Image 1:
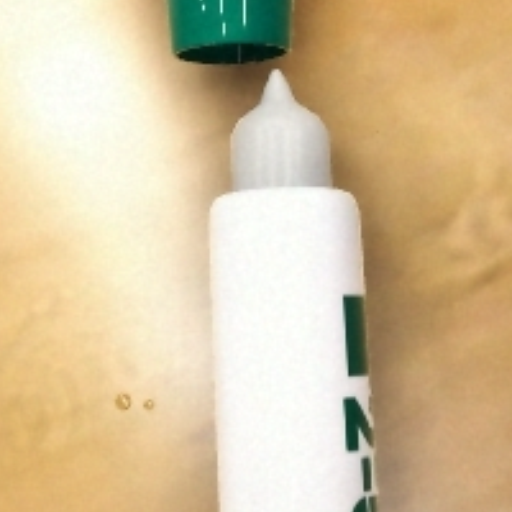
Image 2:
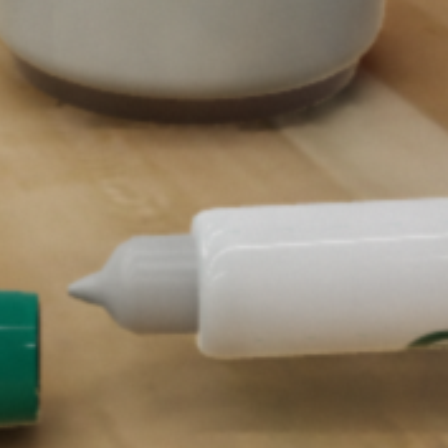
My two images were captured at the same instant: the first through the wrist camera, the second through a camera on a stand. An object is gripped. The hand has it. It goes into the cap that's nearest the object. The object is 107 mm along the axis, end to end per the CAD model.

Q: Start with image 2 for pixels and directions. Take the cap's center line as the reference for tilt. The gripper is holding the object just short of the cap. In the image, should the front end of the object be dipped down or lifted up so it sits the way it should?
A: up
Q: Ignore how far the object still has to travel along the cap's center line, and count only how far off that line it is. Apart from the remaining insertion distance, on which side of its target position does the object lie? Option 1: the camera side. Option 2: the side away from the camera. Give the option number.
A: 2
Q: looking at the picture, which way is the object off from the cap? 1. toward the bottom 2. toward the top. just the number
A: 2
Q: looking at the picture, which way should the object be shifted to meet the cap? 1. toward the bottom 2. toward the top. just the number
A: 1
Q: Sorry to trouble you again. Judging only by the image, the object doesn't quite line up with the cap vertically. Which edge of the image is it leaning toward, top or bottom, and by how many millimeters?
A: Top, 7.8 mm
